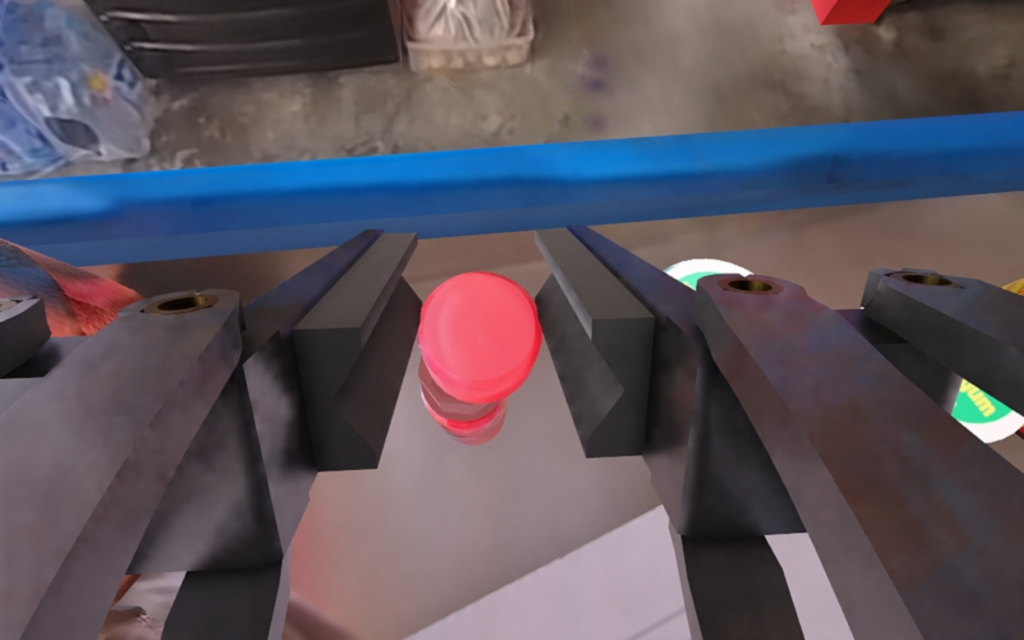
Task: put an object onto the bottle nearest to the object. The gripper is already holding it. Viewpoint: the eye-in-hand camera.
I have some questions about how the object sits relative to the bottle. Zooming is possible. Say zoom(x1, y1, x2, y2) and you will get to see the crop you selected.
zoom(340, 240, 540, 440)
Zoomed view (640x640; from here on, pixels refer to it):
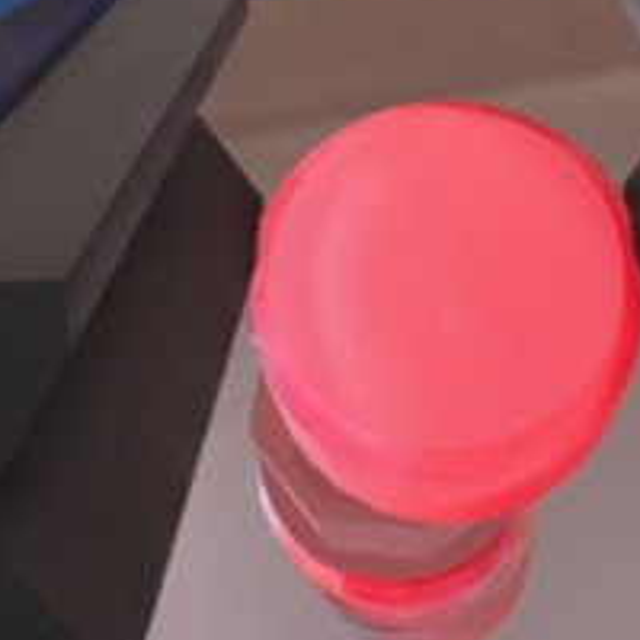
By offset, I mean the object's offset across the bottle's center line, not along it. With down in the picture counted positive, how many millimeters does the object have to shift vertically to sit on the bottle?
2 mm
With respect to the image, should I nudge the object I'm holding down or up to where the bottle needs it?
down
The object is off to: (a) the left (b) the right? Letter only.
b
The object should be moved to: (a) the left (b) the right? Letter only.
a
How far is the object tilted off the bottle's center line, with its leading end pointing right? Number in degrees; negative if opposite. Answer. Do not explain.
-1.0
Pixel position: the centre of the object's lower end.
[449, 346]
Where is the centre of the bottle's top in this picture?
[384, 396]
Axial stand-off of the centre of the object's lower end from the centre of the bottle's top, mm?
Hard to tell from nearly end-on: roughly 0 to 11 mm. A side view would help.
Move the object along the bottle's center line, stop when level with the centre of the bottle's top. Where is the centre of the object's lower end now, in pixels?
[452, 373]
